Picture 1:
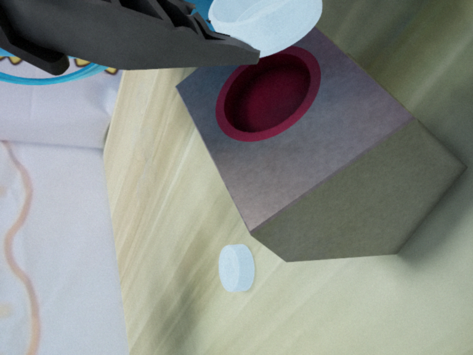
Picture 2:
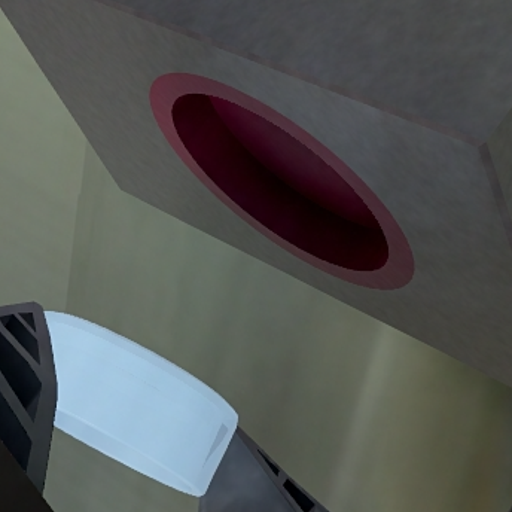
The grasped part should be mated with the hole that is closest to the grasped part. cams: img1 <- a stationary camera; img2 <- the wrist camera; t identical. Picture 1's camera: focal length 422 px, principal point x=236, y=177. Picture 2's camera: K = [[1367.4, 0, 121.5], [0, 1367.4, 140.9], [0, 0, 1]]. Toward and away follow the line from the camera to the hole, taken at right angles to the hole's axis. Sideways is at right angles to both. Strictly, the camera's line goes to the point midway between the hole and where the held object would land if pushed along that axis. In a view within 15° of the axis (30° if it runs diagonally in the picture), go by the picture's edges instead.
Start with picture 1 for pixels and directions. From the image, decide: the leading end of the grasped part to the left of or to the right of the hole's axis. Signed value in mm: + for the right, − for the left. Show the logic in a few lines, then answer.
Leading end at x=272, y=26, hole at x=265, y=91
Gap along the axis ≈ 28.0 mm
Pushed straight in, it lands at x=305, y=82
Its miss has a component of 38.9 px to the right
Scale that way ≈ 2.76 px/mm
Offset = 38.9 / 2.76 = 14.1 mm
Answer: +14.1

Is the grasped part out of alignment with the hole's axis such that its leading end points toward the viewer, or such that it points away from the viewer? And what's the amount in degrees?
8° toward

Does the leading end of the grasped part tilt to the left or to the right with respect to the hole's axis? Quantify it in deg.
7° left

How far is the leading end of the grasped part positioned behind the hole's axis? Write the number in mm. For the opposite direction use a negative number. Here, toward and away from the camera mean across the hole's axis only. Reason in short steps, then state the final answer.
Picture 1: leading end at x=272, y=26, hole at x=265, y=91
Picture 2: leading end at x=140, y=362, hole at x=276, y=184
Let g be the gap along the axis, d the offset away from picture 1's camera, and s the offset to the right in picture 1
s ≈ 14.1 mm
In picture 1 it looks 14.5 mm out along the axis: 0.74 g + 0.68 d - 0.04 s = 14.5
In picture 2 it looks 31.9 mm out along the axis: 0.94 g - 0.18 d + 0.28 s = 31.9
Solving: g = 28.1 mm, d = -8.4 mm
Answer: -8.4

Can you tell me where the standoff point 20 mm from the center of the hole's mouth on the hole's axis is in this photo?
x=239, y=56

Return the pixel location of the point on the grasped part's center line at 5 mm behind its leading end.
x=267, y=12

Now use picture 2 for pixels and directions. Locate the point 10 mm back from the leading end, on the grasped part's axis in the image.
x=107, y=425

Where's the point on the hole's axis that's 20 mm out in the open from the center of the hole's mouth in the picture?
x=188, y=296

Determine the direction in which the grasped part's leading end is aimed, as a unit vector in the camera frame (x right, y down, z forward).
[0.47, -0.84, 0.27]

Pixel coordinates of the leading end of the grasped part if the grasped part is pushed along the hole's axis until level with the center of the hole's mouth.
x=256, y=215

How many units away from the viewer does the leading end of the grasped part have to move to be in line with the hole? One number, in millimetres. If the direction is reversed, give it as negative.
-16.3
